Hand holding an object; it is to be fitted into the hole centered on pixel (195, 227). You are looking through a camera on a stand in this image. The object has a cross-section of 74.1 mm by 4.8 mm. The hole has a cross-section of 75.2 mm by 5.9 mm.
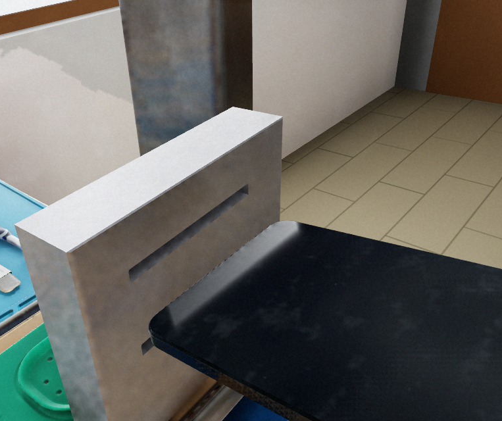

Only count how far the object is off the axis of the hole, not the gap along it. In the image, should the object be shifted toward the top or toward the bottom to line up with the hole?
Toward the top
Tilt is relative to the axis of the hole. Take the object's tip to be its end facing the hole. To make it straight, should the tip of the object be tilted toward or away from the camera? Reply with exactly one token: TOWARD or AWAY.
TOWARD
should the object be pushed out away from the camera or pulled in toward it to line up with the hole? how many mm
pushed out away from the camera, 17.2 mm
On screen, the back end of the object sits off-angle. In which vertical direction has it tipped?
Up
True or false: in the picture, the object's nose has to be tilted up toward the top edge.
True
